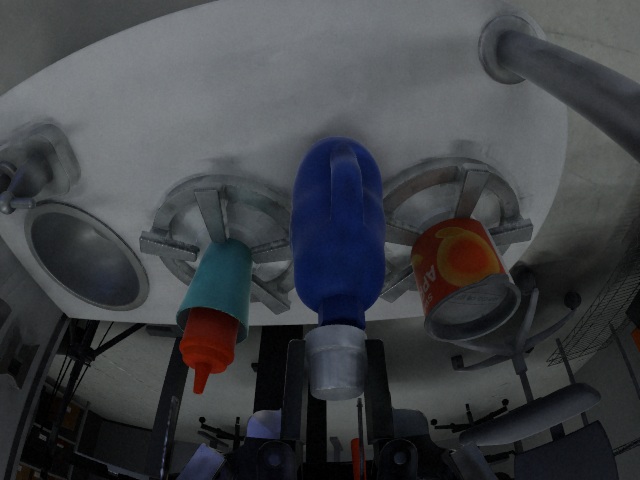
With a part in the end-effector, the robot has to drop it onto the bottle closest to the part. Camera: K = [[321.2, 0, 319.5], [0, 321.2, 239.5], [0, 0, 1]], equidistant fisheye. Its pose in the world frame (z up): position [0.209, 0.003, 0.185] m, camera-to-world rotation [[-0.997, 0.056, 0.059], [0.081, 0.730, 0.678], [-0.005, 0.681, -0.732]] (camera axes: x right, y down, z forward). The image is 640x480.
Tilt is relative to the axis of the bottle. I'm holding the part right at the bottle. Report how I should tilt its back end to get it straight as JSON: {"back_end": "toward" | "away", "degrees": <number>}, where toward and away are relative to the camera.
{"back_end": "toward", "degrees": 4}
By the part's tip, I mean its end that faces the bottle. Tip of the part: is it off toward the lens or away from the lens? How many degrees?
Toward the lens, 4°
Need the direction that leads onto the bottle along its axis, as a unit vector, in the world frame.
[0.00, 0.00, -1.00]
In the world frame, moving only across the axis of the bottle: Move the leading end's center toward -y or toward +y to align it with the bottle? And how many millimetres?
+y, 2.7 mm
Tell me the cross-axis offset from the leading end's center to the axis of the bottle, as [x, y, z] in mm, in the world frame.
[-2.7, 2.7, 0.0]
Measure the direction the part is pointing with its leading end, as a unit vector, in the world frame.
[0.00, -0.06, -1.00]
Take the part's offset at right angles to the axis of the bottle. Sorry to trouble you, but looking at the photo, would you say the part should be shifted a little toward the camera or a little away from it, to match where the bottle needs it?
away
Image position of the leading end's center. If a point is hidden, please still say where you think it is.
[335, 338]
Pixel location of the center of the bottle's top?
[342, 329]
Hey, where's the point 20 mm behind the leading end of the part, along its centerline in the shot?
[336, 386]
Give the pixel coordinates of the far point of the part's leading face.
[336, 350]
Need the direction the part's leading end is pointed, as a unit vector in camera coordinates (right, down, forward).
[0.00, -0.73, 0.69]
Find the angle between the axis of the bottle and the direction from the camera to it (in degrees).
59°
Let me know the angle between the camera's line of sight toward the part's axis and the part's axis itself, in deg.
64°
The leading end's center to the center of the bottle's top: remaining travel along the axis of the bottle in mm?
5.6 mm
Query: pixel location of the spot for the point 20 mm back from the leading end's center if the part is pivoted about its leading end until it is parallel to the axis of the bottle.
[336, 385]
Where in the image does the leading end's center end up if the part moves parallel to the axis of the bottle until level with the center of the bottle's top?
[335, 326]
